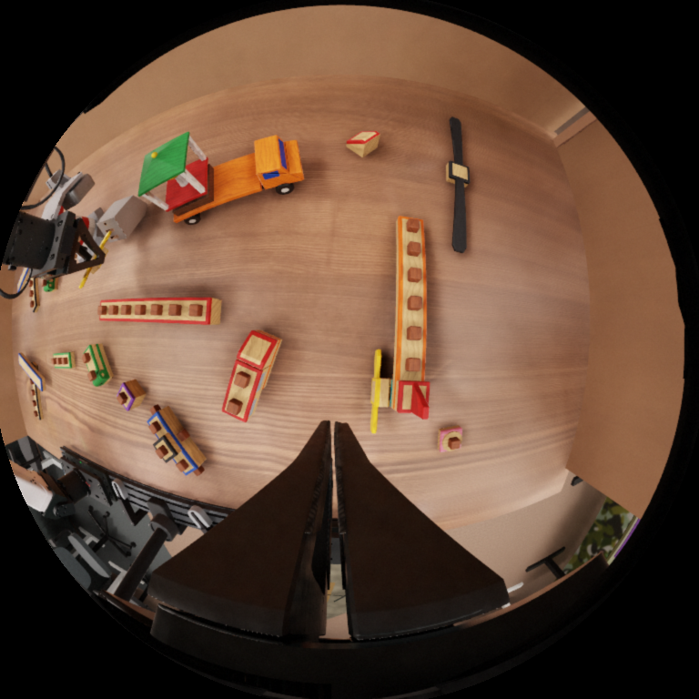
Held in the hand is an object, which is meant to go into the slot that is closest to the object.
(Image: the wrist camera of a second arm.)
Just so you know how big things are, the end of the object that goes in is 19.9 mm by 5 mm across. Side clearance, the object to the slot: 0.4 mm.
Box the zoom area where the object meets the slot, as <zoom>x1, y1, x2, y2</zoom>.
<zoom>50, 190, 150, 290</zoom>
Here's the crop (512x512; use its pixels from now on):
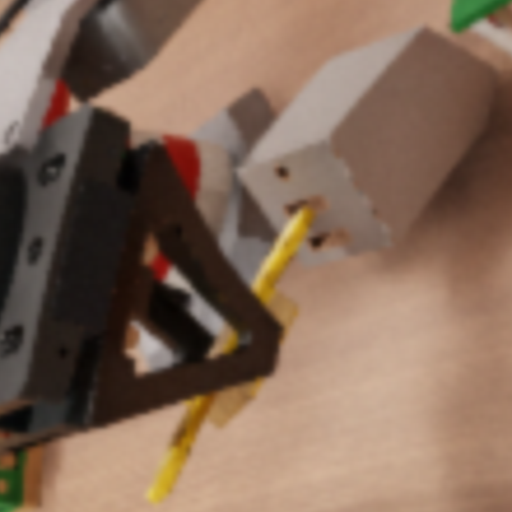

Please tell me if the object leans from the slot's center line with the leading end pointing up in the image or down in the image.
Up

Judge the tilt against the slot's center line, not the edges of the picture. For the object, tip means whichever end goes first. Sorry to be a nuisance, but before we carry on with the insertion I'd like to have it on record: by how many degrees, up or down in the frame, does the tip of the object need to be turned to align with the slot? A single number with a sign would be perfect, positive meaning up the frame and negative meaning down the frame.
-4.5°
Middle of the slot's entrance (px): (305, 207)
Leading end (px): (304, 216)
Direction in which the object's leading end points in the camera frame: [0.02, -0.94, 0.34]
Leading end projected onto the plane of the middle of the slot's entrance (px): (309, 210)
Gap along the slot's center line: 2.8 mm

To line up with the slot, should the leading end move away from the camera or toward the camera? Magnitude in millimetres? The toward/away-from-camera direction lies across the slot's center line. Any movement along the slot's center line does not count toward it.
Hard to tell from this view: probably between 6.0 mm toward and 6.0 mm away. A closer look or another angle would help.

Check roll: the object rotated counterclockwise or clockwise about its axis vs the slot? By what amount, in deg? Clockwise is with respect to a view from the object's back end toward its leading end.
Hard to tell from this view: somewhere between 5.0 degrees clockwise and 27.0 degrees counterclockwise. A closer look or another angle would help.

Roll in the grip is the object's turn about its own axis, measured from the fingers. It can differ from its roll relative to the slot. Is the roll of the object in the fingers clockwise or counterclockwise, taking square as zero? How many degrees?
Hard to tell from this view: probably between 12.0 degrees counterclockwise and 44.0 degrees counterclockwise. I'd look again from closer, or from another side.

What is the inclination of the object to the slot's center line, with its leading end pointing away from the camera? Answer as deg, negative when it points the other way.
0.4
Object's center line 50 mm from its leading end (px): (226, 353)
